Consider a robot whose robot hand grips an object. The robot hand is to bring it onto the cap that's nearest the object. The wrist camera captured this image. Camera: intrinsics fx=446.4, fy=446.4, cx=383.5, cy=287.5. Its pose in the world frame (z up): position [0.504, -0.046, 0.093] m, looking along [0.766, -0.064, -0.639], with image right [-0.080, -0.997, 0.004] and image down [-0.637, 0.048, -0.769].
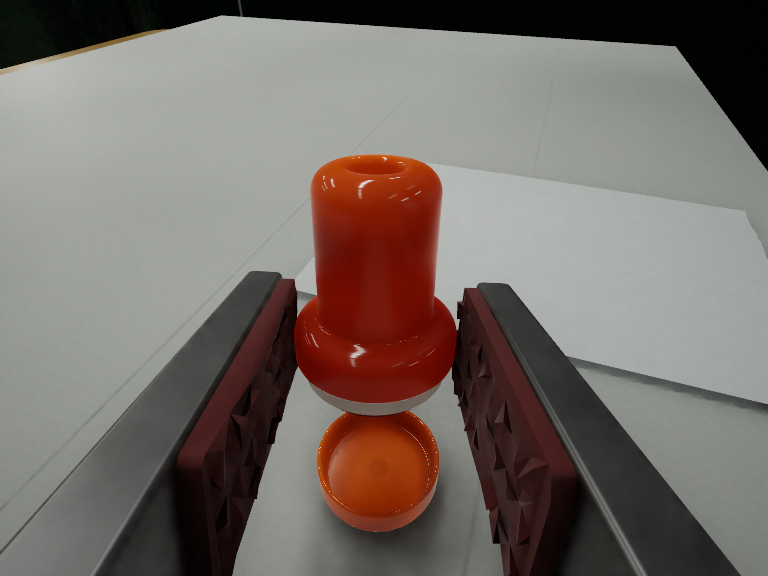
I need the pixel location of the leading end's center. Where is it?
[375, 373]

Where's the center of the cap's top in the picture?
[378, 454]

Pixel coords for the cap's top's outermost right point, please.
[439, 452]

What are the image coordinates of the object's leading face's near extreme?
[375, 422]

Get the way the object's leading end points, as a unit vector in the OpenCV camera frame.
[-0.01, 0.87, 0.50]

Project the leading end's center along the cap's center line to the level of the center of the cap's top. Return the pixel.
[376, 452]

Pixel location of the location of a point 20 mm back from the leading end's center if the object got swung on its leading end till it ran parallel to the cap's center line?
[374, 282]

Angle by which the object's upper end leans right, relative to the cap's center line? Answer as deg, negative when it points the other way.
1

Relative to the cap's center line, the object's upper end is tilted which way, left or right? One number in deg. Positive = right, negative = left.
1

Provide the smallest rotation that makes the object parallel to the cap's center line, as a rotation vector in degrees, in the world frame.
[-1, -10, 0]

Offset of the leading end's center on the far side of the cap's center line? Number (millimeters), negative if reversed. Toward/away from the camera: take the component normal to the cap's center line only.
0

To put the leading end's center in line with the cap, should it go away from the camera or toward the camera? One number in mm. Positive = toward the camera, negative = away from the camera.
0

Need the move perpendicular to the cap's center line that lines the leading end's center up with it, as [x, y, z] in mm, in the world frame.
[-0.4, -0.3, 0.0]

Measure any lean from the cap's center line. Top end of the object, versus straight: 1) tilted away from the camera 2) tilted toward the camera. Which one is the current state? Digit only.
1

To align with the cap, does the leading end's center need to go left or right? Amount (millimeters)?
0 mm

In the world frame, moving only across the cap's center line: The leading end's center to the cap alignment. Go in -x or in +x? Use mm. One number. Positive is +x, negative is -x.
0

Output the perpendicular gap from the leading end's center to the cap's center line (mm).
1
